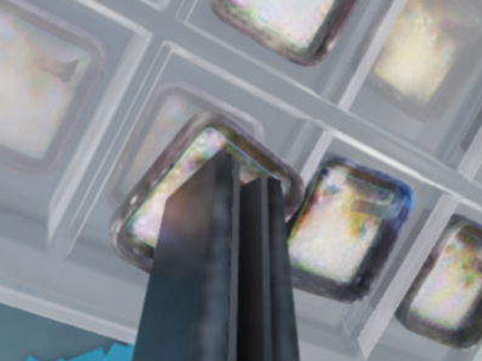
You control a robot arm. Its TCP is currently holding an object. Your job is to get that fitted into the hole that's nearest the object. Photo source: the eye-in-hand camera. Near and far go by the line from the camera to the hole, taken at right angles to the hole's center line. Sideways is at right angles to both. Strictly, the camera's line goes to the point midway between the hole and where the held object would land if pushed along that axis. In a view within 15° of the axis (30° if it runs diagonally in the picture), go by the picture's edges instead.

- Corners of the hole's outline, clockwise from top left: [174, 40], [325, 123], [219, 313], [64, 258]
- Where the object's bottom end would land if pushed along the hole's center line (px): [202, 197]
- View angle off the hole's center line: 22°
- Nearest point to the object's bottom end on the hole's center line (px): [201, 191]

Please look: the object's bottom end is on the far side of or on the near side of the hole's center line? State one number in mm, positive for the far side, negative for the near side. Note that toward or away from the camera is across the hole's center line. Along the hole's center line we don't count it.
3.0

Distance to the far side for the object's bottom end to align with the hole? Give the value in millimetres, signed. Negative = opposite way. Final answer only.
-3.0

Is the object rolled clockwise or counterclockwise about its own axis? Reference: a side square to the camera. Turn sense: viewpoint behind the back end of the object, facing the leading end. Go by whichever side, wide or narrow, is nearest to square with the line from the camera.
Counterclockwise

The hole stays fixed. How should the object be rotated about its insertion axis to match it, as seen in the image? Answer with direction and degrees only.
counterclockwise 11 degrees
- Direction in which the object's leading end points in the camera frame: [-0.30, -0.33, 0.90]
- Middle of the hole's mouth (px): [199, 188]

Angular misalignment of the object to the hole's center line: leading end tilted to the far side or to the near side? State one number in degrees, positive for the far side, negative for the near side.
-6
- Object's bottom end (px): [204, 201]
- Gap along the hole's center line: 3.0 mm
